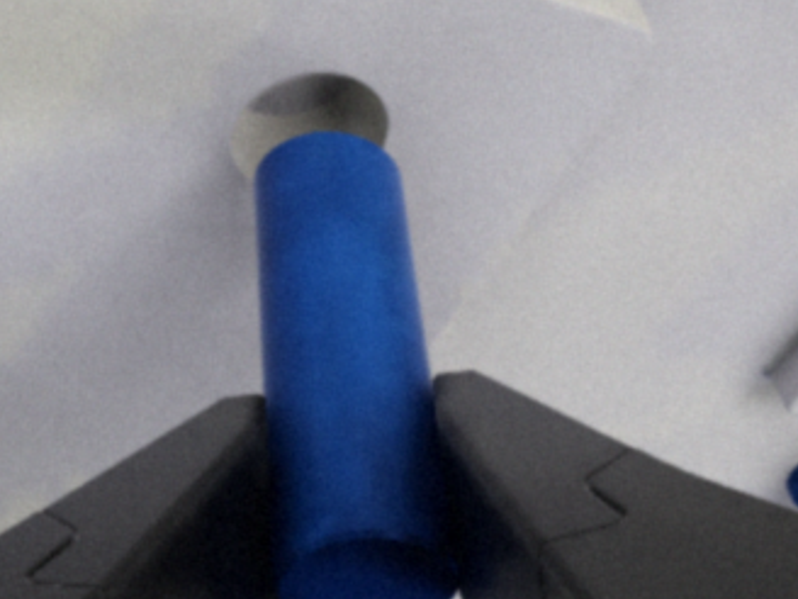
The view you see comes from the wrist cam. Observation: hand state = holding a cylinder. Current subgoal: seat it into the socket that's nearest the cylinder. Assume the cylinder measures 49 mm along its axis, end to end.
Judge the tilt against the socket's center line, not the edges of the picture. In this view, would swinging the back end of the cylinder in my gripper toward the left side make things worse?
Yes
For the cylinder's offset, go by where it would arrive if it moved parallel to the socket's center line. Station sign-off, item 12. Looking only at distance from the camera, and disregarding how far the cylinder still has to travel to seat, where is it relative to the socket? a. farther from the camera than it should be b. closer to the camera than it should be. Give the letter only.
b
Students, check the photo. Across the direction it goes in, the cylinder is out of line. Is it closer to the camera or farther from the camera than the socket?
Closer
